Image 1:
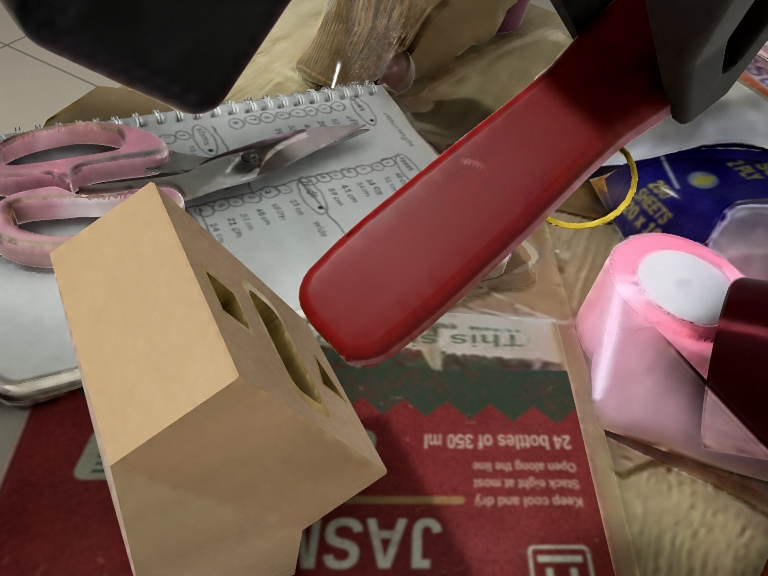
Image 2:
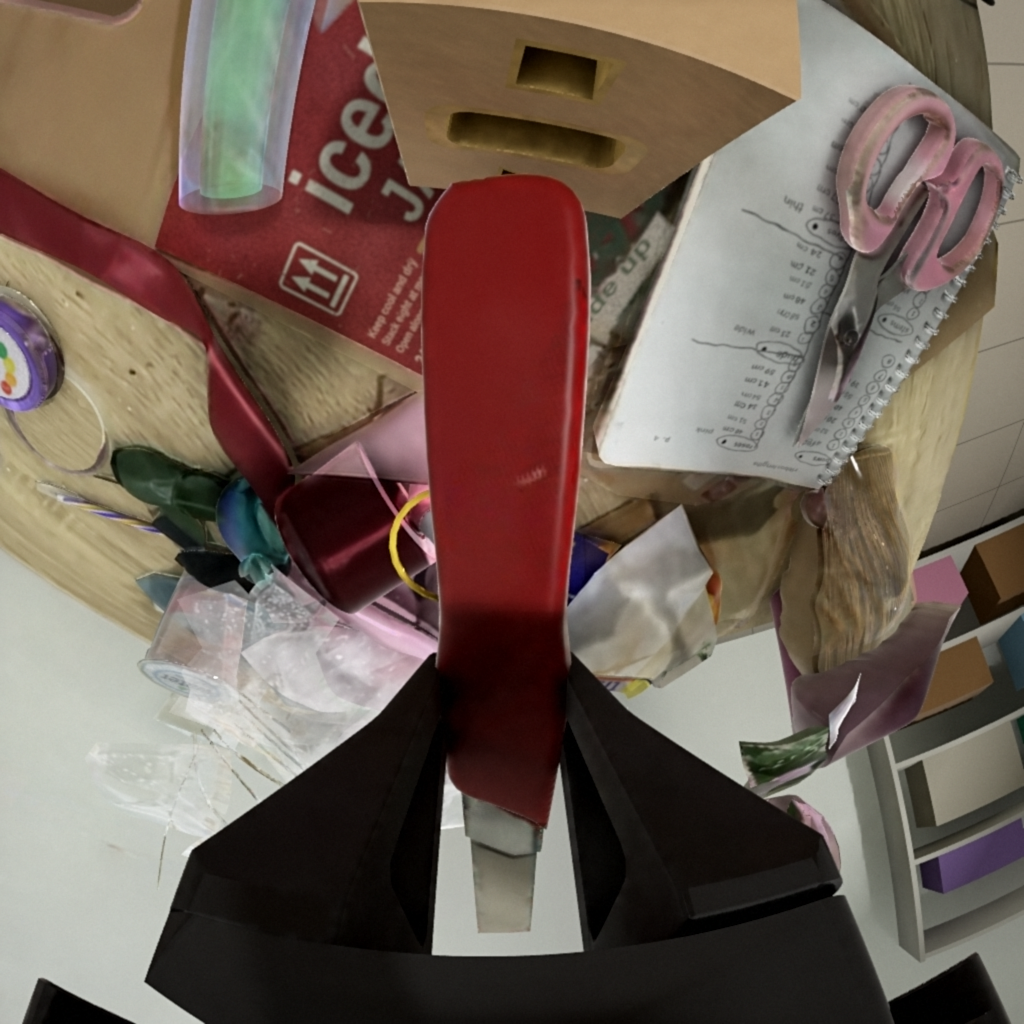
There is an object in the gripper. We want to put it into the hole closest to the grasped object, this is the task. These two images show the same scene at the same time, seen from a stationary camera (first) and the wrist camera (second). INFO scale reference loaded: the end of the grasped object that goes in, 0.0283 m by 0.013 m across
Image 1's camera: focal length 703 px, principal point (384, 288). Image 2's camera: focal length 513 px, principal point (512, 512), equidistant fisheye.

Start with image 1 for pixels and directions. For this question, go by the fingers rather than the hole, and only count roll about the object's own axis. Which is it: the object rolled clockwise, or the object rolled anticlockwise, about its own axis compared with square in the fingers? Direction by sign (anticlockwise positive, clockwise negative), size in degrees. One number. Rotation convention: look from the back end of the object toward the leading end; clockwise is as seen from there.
13

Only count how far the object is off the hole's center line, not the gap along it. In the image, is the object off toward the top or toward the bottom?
Bottom

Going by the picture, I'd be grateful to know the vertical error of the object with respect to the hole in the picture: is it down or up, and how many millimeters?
Down, 3.5 mm

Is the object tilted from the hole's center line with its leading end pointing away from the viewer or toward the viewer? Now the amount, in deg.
3° toward

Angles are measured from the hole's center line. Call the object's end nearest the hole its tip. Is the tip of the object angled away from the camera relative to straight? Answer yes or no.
no

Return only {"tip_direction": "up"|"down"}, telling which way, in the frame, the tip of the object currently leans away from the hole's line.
{"tip_direction": "down"}

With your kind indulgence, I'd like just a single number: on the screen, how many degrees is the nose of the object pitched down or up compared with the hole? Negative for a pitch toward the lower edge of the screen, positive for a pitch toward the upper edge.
-7°

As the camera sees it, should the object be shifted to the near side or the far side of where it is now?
the far side

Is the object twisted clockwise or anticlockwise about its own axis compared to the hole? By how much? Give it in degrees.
17° anticlockwise

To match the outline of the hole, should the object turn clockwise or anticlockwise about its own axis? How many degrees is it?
17° clockwise
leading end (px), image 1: (323, 337)
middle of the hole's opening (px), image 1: (284, 345)
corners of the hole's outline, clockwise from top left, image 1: (244, 284), (275, 311), (325, 408), (295, 386)
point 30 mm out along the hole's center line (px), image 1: (390, 272)
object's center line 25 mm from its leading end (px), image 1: (404, 266)
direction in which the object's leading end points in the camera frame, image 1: [-0.75, 0.66, -0.01]
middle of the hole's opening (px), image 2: (534, 140)
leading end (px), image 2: (507, 181)
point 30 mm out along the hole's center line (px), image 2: (510, 297)
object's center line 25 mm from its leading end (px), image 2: (506, 317)
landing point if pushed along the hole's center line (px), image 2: (514, 139)
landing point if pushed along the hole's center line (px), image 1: (292, 358)

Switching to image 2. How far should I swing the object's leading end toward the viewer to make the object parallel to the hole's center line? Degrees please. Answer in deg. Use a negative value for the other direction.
1

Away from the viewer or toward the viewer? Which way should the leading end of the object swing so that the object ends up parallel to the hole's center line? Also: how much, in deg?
1° toward
